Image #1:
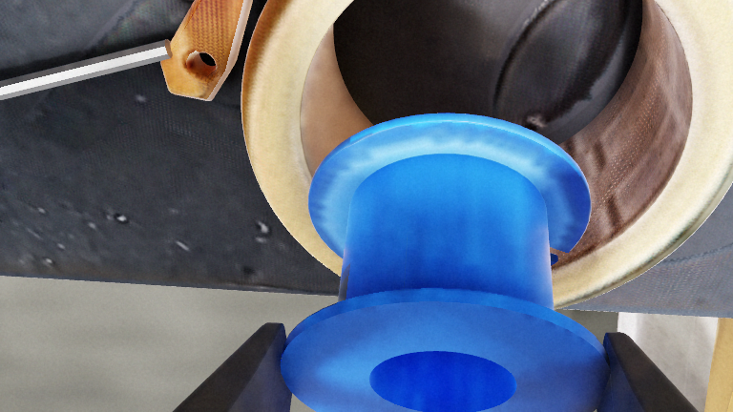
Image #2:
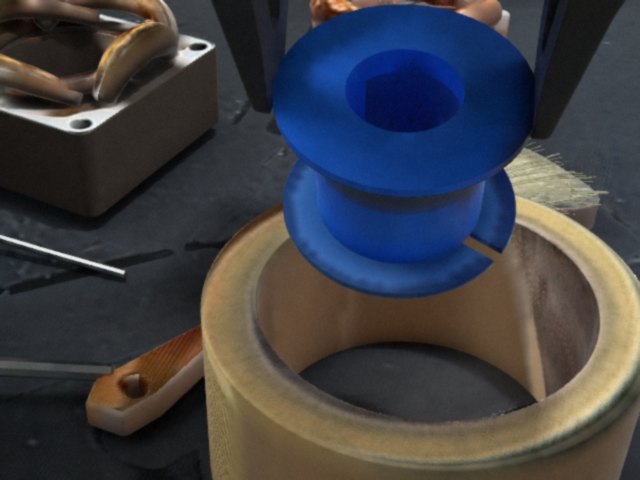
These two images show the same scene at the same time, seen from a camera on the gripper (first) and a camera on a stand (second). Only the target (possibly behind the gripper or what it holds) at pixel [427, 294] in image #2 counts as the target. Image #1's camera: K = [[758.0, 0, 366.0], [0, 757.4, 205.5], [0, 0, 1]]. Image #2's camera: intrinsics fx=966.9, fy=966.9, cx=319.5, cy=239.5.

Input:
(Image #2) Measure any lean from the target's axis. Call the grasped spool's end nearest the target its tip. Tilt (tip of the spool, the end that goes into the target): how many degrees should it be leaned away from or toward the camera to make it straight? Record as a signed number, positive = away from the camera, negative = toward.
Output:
-17°
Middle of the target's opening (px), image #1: (490, 135)
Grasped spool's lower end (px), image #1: (446, 209)
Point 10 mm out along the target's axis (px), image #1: (492, 161)
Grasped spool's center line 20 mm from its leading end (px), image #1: (445, 305)
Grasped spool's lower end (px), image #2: (398, 203)
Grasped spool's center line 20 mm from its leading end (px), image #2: (402, 140)
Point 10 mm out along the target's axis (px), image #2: (431, 260)
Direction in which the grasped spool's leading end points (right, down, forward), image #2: [0.03, 0.61, 0.79]
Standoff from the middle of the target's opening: 24.8 mm
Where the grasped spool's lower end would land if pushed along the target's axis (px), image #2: (391, 292)
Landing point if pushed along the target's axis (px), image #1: (448, 139)
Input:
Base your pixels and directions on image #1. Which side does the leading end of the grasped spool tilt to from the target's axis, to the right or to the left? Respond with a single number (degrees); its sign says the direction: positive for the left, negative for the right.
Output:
-1
